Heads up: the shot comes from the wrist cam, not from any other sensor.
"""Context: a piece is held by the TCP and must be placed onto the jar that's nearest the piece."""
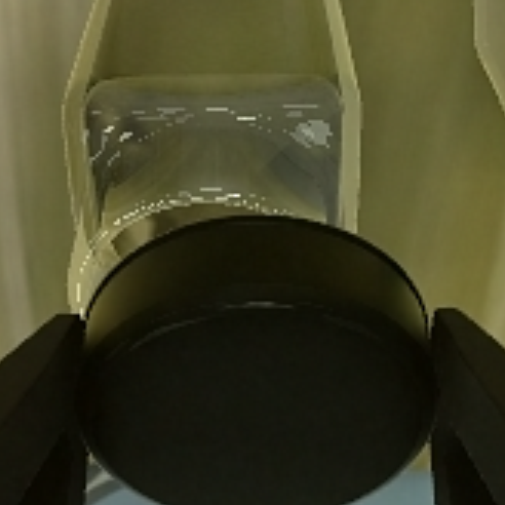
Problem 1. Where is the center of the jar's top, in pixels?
x=211, y=303
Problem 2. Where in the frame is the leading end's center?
x=255, y=348
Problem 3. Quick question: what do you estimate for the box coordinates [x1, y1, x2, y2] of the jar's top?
[66, 186, 358, 398]
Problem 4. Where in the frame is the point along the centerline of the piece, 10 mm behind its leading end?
x=256, y=408
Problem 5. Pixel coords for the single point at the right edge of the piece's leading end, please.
x=427, y=346
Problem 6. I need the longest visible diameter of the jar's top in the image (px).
292 px
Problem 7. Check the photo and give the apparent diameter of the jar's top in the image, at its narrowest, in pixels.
208 px
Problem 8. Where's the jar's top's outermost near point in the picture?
x=209, y=186
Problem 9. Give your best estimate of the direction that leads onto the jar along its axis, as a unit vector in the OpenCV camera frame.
[0.01, -0.51, 0.86]
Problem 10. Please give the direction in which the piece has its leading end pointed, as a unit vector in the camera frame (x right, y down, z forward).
[0.01, -0.50, 0.87]
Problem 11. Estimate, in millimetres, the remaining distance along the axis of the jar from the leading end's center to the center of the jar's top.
6 mm
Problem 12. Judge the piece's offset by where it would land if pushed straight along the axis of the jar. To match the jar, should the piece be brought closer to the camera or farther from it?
Closer
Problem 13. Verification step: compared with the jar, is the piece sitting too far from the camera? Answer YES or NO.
YES
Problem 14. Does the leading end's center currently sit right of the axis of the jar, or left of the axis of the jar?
Right
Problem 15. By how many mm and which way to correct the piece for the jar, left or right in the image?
6 mm left
